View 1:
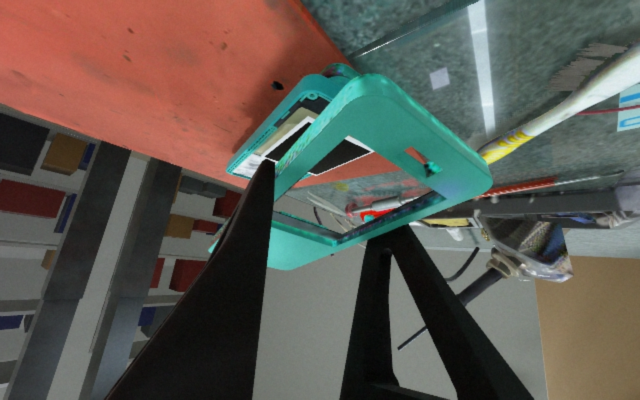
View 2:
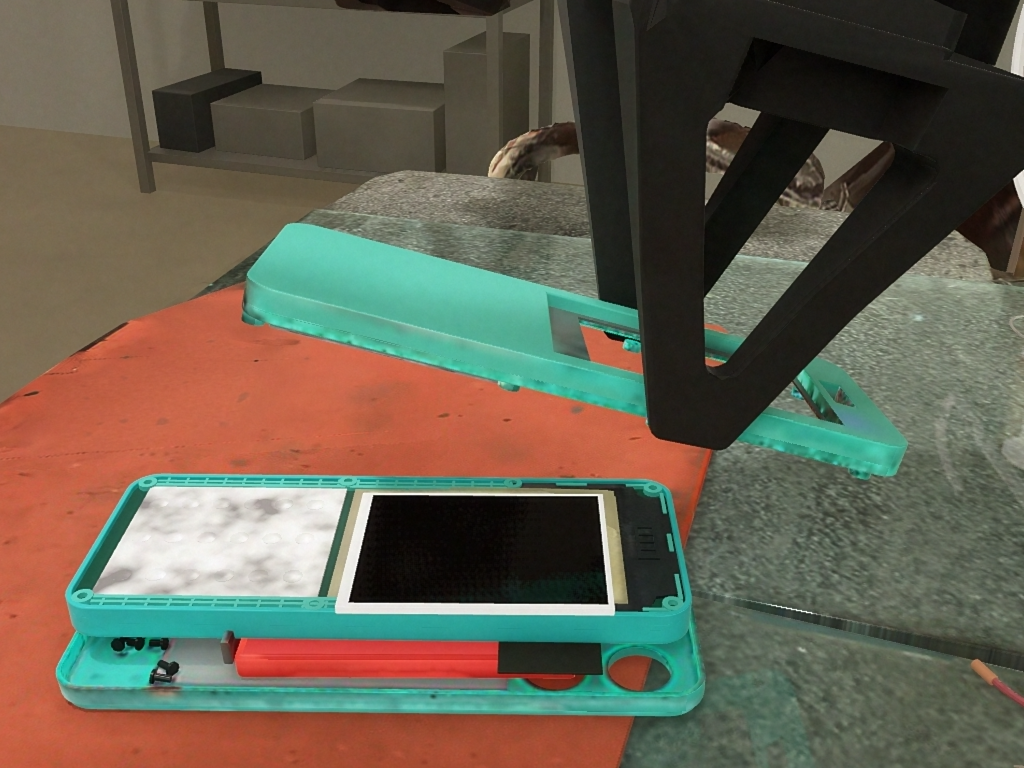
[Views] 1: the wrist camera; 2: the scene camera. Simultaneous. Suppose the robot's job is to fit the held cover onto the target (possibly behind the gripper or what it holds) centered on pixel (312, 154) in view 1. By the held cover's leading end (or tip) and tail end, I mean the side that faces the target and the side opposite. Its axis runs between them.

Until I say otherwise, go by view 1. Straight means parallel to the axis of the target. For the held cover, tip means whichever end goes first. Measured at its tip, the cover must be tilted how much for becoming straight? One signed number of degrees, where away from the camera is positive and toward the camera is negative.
-16.9°

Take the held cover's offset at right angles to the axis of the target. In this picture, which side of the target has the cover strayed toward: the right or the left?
It has strayed toward the left.

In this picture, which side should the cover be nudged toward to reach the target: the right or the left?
It should be nudged toward the right.

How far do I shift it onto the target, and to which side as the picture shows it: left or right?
1.5 mm to the right

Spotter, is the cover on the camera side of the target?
Yes

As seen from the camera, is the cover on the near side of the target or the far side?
near
